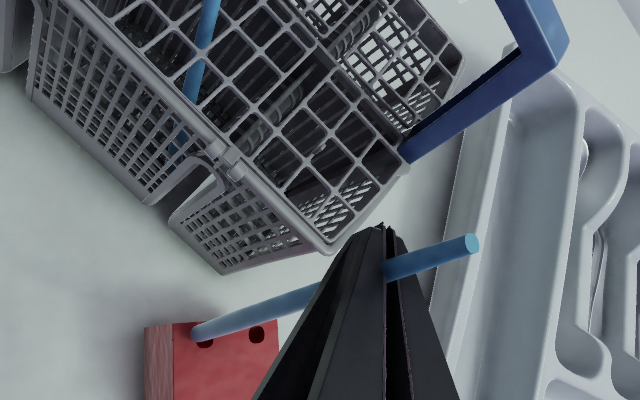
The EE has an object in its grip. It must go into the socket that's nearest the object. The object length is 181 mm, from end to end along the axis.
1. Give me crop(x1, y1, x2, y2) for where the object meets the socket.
crop(160, 290, 260, 390)
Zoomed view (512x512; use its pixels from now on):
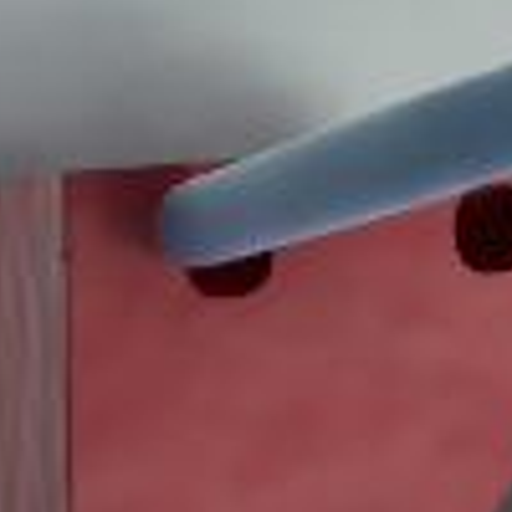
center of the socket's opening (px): (228, 250)
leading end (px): (196, 224)
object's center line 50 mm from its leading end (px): (368, 167)
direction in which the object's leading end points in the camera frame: [-0.44, 0.30, 0.85]
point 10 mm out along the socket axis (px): (266, 248)
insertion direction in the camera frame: [-0.50, 0.23, 0.83]
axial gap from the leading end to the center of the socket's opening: 0.0041 m
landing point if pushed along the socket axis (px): (182, 225)
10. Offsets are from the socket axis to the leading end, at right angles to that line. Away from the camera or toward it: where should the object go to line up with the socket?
Away from it
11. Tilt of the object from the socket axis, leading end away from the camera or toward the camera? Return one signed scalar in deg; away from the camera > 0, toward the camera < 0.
4
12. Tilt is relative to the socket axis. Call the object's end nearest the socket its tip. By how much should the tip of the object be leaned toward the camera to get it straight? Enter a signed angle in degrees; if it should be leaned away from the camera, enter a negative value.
4°
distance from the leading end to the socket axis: 0.0049 m
